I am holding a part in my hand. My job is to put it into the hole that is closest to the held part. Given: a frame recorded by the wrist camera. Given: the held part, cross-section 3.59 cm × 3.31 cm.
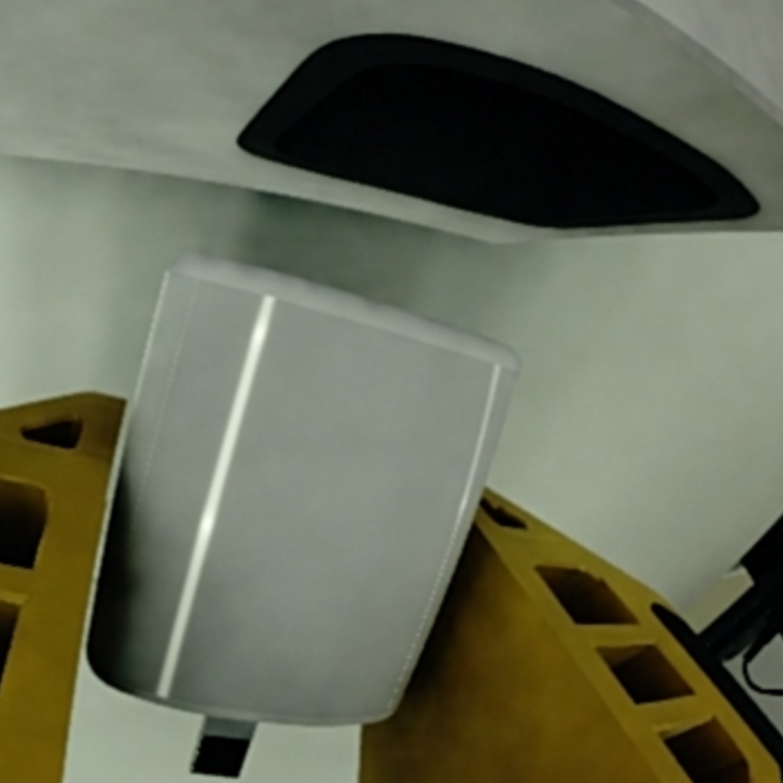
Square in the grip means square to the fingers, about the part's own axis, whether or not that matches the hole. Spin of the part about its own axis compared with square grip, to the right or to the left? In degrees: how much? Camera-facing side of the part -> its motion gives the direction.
left, 5 degrees
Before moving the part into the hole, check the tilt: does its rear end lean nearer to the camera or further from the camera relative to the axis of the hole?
nearer
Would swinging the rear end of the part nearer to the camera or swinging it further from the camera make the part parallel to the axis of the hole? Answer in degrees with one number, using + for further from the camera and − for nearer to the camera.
2
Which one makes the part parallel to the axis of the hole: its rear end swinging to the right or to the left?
right
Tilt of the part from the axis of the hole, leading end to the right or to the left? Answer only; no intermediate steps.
right
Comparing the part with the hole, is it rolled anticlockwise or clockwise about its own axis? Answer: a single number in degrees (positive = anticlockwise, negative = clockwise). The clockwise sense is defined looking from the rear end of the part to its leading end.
6
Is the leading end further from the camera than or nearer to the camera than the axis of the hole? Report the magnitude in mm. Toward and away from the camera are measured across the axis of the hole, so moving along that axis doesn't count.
further, 4.1 mm
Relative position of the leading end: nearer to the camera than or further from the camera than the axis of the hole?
further
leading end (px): (335, 297)
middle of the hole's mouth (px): (491, 165)
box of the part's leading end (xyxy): [174, 246, 525, 349]
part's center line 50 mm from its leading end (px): (223, 686)
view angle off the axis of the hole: 73 degrees
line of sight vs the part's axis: 87 degrees
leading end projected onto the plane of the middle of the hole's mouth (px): (355, 156)
